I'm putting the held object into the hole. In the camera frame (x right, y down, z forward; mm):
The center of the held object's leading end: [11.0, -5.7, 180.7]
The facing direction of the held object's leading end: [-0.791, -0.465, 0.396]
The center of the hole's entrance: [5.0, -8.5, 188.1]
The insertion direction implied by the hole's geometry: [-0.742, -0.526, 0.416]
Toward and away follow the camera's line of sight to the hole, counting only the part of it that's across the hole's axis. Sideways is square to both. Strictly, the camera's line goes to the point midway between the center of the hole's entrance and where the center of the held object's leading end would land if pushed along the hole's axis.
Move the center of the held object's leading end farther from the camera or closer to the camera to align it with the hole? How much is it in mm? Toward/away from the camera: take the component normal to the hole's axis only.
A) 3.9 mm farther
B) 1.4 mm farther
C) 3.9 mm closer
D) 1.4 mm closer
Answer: A
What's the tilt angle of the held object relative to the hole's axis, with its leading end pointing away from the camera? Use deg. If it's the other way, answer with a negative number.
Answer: -1
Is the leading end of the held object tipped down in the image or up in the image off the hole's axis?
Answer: Down
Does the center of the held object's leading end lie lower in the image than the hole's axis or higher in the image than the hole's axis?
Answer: Higher
